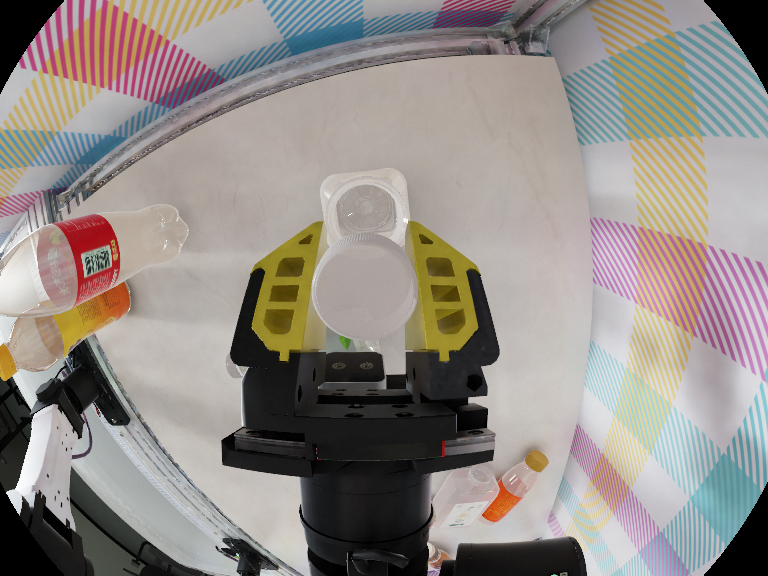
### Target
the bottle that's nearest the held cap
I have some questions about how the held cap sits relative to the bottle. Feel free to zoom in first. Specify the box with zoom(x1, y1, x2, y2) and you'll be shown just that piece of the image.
zoom(220, 90, 550, 420)
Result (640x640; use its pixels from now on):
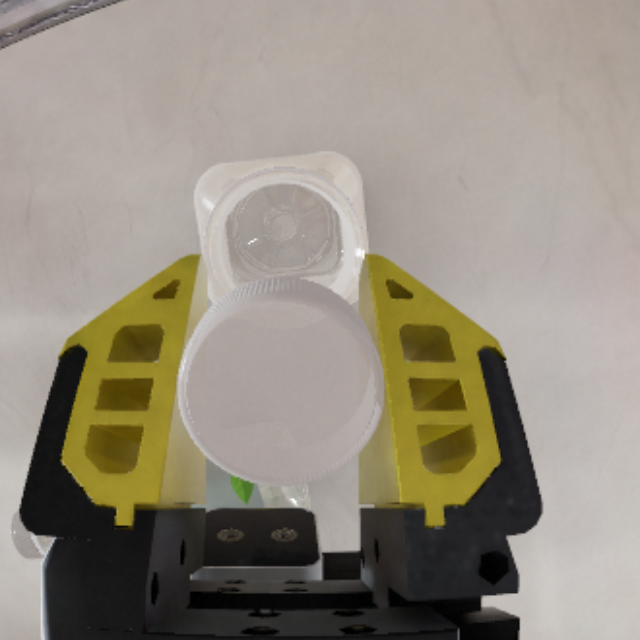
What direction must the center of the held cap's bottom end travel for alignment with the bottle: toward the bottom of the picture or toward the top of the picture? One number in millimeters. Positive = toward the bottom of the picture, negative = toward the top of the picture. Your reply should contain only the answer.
-24
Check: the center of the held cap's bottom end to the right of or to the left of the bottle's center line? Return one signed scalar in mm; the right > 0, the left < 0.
-1
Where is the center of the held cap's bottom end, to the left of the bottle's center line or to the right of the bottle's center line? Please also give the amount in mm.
Left, 1 mm
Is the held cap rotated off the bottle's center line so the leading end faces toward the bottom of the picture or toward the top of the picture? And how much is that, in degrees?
Up, 2.4 deg
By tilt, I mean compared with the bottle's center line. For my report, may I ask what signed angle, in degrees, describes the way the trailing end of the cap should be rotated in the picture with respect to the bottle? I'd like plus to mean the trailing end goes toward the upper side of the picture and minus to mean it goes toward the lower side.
+2.4°
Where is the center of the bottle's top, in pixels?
(283, 252)
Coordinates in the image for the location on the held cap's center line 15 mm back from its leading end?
(280, 396)
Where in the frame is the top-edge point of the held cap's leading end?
(280, 276)
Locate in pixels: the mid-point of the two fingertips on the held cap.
(283, 259)
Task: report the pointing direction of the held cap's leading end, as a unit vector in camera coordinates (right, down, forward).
[-0.05, -0.35, 0.94]
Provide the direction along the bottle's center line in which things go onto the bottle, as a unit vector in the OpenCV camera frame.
[-0.06, -0.31, 0.95]
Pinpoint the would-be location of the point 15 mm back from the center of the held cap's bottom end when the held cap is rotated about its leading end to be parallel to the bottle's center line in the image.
(281, 393)
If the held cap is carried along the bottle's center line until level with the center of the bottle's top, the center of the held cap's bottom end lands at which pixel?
(281, 355)
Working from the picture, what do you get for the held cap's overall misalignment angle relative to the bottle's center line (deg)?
2.5 deg
